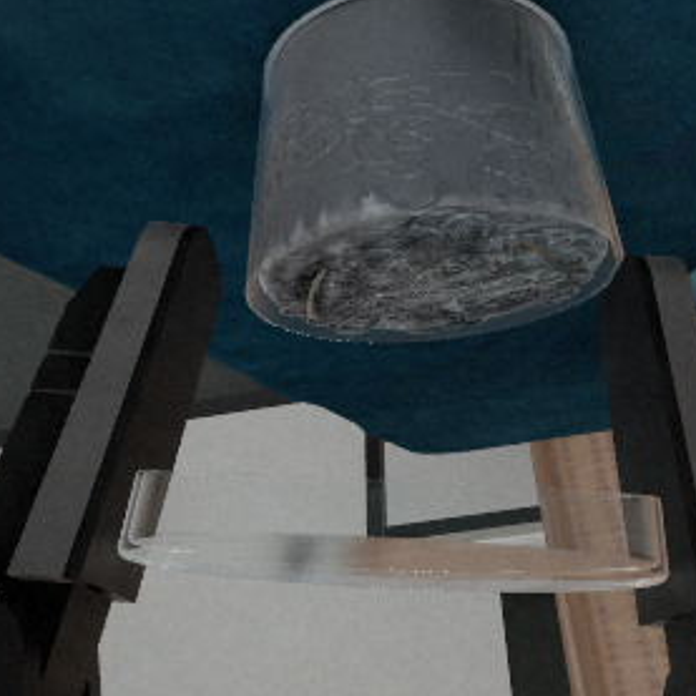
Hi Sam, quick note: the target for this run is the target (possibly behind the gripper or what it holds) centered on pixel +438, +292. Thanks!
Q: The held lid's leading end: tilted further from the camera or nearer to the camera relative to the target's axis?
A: Nearer
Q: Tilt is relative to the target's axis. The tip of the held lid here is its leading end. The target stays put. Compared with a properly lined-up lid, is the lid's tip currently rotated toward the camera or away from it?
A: The tip is rotated 4° toward the camera.
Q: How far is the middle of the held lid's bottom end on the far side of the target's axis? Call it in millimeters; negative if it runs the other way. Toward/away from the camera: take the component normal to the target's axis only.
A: -10
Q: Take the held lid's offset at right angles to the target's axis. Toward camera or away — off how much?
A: 10 mm toward the camera.
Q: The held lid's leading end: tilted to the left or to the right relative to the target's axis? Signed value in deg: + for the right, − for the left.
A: +8
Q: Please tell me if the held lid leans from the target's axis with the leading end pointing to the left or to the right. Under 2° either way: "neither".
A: Right
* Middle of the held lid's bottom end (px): [401, 485]
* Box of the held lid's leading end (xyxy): [138, 470, 659, 497]
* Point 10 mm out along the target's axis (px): [444, 362]
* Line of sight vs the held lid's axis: 89°
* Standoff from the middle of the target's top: 25 mm
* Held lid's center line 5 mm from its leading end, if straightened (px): [403, 538]
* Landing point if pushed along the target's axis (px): [391, 272]
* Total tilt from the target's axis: 9°
